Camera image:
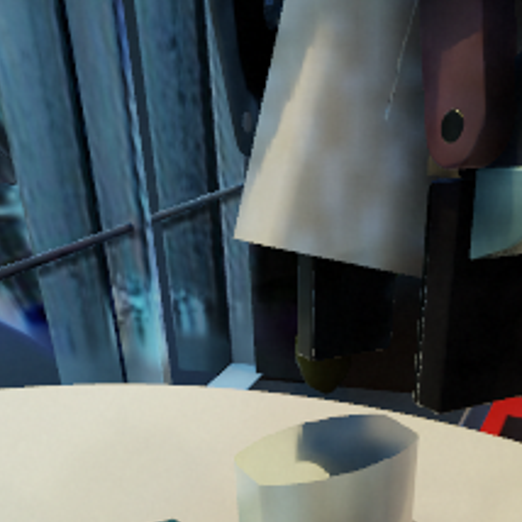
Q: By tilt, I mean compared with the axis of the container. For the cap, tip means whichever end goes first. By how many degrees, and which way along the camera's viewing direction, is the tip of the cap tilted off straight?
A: 12° toward the camera
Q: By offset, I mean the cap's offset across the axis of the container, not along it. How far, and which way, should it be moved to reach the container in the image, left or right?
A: 5 mm left
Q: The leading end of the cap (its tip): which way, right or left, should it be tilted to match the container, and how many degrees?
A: Right, 15°
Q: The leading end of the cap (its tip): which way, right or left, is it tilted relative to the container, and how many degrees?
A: Left, 15°
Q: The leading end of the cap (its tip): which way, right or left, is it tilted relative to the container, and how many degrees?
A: Left, 15°
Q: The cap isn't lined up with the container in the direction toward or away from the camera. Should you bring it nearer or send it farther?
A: Nearer
